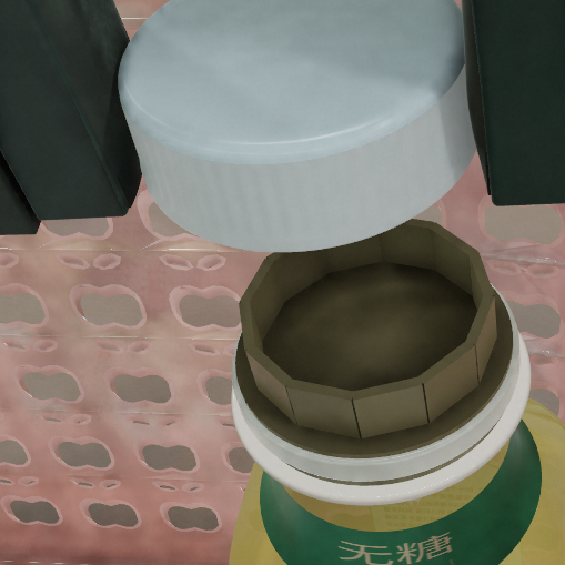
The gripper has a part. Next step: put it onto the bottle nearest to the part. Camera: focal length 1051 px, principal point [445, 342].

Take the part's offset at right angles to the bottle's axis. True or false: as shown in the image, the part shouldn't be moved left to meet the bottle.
True
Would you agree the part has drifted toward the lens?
No
